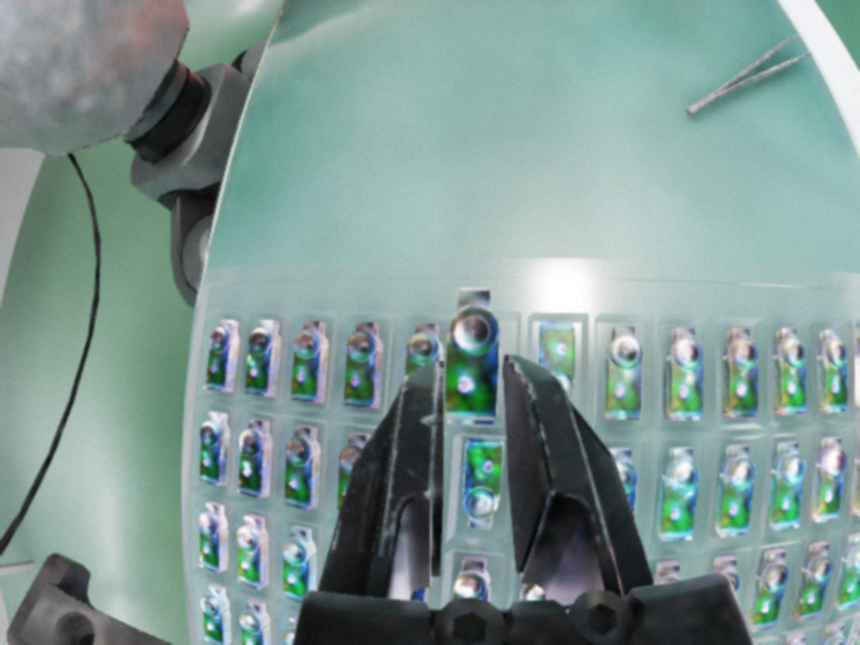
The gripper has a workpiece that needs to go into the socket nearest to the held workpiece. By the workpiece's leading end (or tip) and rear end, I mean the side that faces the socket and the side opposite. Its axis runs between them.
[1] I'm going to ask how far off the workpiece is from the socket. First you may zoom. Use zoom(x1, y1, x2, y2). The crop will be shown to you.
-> zoom(350, 250, 610, 510)
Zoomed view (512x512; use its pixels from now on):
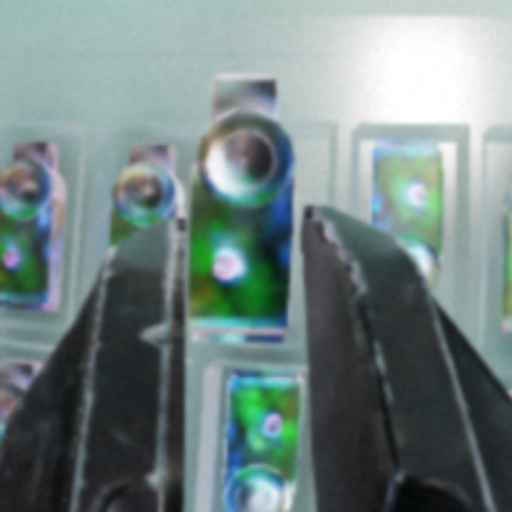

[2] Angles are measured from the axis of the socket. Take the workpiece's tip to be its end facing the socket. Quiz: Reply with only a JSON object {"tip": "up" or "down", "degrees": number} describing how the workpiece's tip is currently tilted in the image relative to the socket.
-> {"tip": "up", "degrees": 18}

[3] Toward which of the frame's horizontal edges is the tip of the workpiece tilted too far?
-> Toward the top edge

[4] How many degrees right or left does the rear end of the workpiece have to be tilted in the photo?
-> 11° left.
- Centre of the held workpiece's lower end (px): (239, 202)
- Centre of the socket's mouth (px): (273, 233)
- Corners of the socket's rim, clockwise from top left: (219, 120), (337, 121), (328, 352), (206, 345)
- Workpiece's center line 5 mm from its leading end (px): (242, 209)
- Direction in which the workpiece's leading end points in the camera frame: [0.04, -0.11, 0.99]

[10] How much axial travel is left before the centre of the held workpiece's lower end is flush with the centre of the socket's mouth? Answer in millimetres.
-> Hard to tell when looking along the axis: roughly 27 to 43 mm. A look from the side would help.
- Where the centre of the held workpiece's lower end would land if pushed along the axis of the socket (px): (272, 232)
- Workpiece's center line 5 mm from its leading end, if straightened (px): (234, 196)
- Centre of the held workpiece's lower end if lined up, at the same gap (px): (241, 203)
